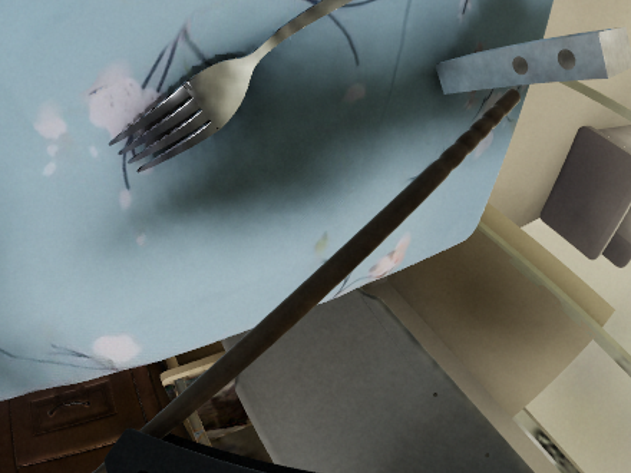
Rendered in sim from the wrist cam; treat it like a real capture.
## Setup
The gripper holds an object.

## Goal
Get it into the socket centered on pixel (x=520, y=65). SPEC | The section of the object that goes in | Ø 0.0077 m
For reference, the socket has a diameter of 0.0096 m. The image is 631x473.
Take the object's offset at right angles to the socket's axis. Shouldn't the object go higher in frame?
Yes

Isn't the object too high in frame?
No

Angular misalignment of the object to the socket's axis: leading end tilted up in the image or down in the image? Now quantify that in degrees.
Up, 12 degrees

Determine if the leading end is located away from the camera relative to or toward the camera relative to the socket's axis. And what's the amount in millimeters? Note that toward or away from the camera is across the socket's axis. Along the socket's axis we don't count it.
Away, 0.6 mm

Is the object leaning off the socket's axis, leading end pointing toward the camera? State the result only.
No

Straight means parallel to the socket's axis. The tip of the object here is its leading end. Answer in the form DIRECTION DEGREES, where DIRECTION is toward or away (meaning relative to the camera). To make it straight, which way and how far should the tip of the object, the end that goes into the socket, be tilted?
toward 5

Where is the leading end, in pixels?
x=514, y=95

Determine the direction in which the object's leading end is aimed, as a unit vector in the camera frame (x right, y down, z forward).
[0.71, -0.62, 0.34]

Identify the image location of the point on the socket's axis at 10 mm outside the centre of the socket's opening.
x=509, y=69

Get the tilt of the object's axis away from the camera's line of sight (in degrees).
36 degrees

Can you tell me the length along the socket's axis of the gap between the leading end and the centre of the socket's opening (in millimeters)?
13.4 mm

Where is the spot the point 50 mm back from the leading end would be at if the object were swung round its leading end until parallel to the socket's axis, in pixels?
x=442, y=125

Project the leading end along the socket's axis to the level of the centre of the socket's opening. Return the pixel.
x=528, y=89

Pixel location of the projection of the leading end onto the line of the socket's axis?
x=505, y=70
